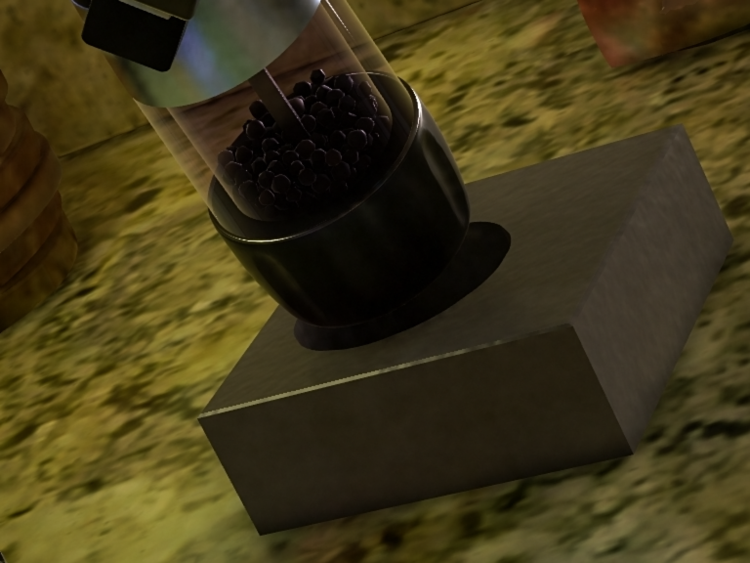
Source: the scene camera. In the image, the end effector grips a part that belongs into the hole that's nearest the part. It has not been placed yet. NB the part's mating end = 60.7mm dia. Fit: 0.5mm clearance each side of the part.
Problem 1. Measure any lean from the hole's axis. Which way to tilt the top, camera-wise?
Away from the camera.
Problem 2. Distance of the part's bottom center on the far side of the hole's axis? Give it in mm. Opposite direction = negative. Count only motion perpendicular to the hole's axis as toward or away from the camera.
-3.1
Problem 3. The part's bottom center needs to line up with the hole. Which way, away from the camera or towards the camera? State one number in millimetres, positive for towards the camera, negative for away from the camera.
-3.1
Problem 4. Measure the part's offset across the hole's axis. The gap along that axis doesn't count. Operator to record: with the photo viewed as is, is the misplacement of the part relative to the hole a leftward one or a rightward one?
Leftward
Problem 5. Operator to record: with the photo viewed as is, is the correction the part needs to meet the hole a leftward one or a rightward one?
Rightward
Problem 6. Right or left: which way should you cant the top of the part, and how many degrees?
Right, 6.5 degrees
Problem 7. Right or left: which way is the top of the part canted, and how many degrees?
Left, 6.5 degrees
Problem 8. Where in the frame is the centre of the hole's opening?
[401, 284]
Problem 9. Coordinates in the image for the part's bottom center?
[378, 251]
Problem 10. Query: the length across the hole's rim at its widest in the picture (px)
238 px
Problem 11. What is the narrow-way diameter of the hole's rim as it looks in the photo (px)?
82 px
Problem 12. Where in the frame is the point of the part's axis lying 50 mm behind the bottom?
[283, 114]
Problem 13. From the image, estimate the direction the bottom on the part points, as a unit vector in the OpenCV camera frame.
[0.46, 0.67, 0.58]
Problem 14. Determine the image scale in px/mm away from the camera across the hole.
1.3
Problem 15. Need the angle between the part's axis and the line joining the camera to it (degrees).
54.8 degrees
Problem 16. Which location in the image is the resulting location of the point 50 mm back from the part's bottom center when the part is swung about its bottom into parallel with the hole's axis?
[294, 82]
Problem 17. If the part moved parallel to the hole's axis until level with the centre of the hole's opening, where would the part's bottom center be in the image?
[397, 291]
